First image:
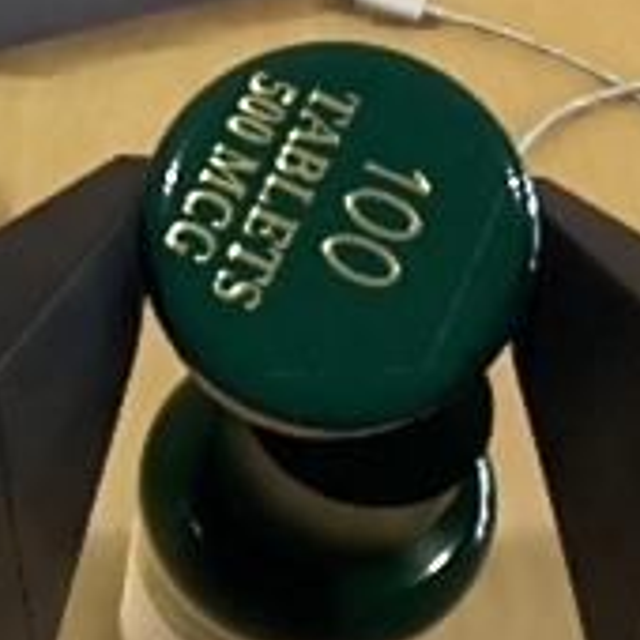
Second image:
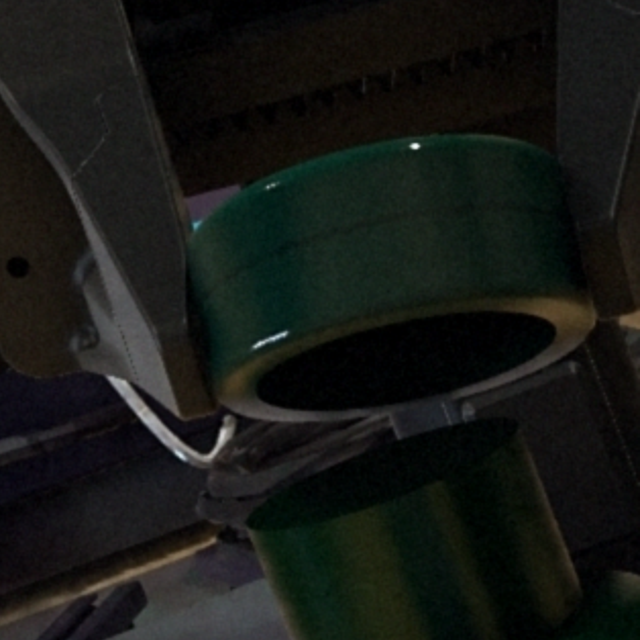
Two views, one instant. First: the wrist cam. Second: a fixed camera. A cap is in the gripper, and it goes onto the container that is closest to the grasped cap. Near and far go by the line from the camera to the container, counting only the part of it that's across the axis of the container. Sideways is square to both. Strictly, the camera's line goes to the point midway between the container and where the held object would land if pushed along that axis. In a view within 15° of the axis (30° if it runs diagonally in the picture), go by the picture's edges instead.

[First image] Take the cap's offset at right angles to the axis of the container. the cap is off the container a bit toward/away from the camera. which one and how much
away, 5.8 mm
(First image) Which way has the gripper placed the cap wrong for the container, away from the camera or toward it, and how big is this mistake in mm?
Away from the camera, 5.8 mm.
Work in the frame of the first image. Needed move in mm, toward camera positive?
5.8 mm
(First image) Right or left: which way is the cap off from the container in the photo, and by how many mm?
Left, 10.0 mm
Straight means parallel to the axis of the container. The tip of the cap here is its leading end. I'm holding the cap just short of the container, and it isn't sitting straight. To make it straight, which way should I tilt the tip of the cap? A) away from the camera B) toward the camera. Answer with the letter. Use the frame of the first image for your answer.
B
